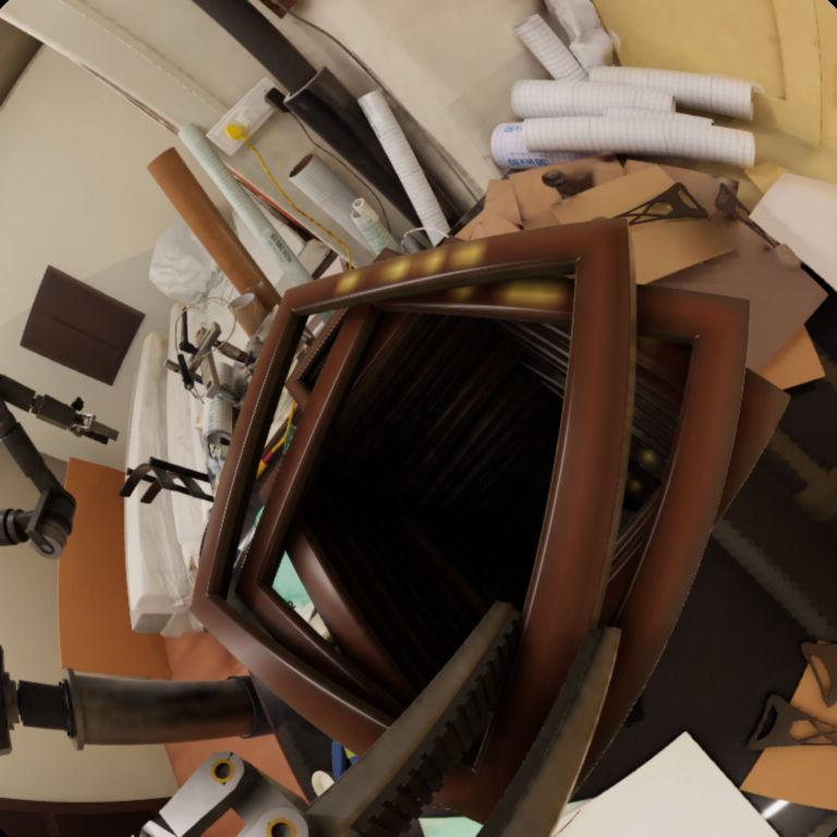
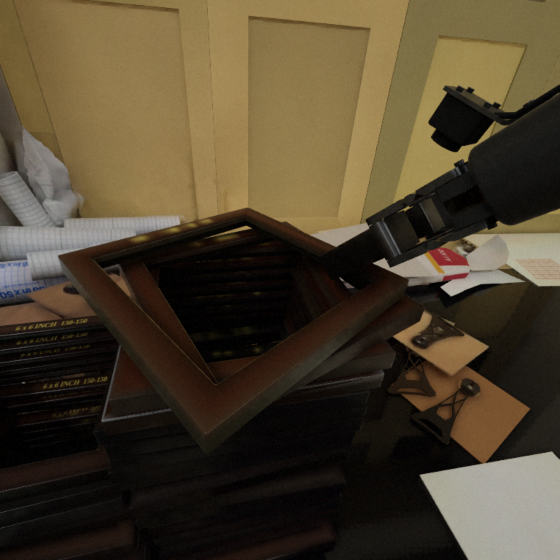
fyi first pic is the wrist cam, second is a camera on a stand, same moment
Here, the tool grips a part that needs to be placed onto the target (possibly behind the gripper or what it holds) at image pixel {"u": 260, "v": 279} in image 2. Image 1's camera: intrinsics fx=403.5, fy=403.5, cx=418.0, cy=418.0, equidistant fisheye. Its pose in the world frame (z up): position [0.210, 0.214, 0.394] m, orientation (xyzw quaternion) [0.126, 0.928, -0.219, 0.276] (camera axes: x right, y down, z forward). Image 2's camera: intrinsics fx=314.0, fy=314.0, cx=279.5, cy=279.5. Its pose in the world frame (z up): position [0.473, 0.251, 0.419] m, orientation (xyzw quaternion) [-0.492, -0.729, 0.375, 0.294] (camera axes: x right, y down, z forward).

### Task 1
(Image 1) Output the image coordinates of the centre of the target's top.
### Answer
(425, 496)
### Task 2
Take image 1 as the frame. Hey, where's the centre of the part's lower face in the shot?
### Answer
(371, 478)
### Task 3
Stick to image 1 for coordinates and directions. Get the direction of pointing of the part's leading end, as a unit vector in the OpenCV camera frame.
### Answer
[0.55, 0.33, 0.76]
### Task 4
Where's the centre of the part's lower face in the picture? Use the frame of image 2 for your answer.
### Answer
(236, 284)
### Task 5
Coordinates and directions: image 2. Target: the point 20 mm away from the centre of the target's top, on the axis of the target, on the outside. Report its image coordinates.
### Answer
(261, 257)
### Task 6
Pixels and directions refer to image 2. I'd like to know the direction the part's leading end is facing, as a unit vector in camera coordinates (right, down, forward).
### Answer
[-0.07, 0.84, 0.54]
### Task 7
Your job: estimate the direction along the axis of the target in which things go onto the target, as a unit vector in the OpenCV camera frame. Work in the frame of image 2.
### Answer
[-0.06, 0.84, 0.55]
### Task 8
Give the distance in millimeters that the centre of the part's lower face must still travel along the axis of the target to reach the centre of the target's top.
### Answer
4.3 mm
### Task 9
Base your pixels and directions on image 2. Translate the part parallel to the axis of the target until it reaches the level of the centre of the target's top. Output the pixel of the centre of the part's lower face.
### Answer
(236, 289)
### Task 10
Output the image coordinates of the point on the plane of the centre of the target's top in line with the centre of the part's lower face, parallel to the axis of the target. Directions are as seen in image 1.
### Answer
(378, 481)
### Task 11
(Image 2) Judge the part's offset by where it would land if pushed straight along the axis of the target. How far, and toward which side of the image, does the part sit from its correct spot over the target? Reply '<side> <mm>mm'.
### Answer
left 18.7mm
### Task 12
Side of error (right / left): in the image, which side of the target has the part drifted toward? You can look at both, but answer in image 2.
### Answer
Left
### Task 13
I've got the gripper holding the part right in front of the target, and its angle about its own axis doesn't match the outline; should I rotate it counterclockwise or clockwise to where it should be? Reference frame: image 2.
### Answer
Rotate it 10.8° clockwise.
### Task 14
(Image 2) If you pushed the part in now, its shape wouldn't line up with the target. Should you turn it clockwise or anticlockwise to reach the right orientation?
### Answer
Turn it clockwise.
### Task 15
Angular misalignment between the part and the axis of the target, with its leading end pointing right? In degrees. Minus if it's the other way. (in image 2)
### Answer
-0.8
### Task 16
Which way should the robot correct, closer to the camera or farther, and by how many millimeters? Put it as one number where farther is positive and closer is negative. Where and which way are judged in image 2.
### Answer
+13.1 mm
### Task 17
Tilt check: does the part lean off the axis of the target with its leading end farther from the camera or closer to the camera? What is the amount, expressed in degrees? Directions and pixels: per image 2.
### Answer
closer, 0.4 deg
